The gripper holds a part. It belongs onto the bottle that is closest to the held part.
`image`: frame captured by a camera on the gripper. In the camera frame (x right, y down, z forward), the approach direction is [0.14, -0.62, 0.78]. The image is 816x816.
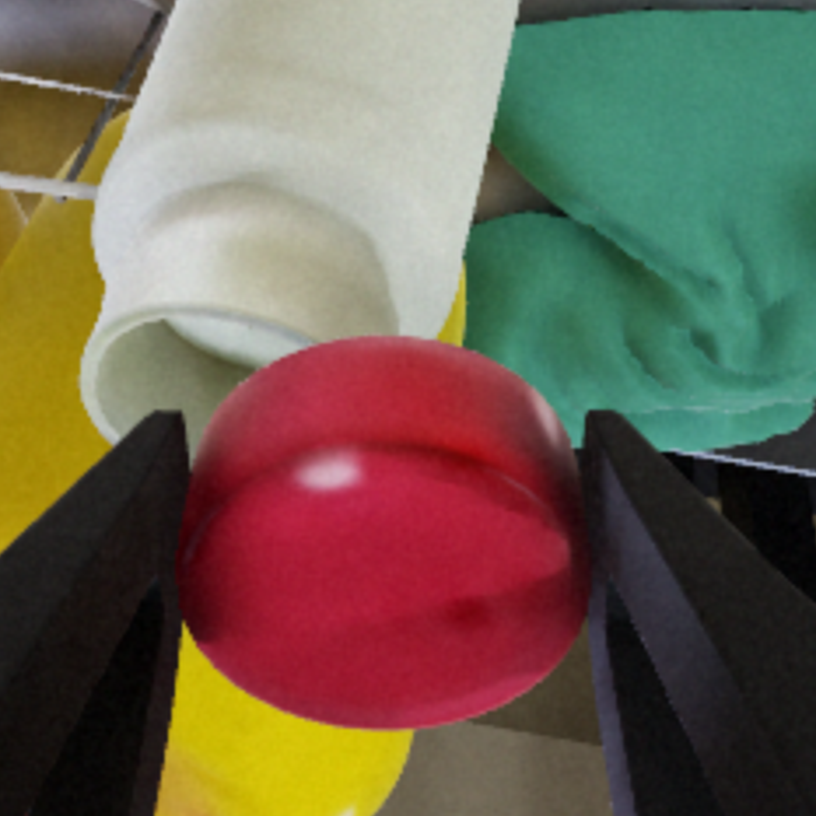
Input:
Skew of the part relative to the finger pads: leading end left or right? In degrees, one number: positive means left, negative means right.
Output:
0
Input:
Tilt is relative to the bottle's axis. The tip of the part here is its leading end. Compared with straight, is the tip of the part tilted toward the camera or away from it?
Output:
The tip is tilted 13° away from the camera.
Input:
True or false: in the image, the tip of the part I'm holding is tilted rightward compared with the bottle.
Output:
False
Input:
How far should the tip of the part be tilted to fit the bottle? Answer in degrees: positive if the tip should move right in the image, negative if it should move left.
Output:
+5°
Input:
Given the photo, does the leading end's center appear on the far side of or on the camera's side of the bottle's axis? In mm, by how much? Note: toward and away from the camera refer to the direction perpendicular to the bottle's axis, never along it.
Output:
3.8 mm to the camera's side
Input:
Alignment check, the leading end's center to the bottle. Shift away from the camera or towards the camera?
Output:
Away
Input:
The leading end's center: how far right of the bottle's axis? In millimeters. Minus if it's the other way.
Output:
+17.9
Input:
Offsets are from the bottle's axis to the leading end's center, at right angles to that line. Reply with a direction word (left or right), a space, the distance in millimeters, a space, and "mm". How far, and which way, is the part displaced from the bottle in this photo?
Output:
right 17.9 mm
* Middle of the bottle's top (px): (226, 412)
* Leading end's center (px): (385, 488)
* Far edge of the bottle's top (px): (212, 497)
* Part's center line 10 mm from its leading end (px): (384, 568)
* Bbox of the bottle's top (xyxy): [76, 304, 378, 503]
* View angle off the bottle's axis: 55°
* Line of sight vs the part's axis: 45°
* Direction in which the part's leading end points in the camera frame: [0.00, -0.45, 0.89]
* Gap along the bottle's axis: 7.0 mm
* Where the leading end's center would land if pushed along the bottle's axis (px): (395, 430)
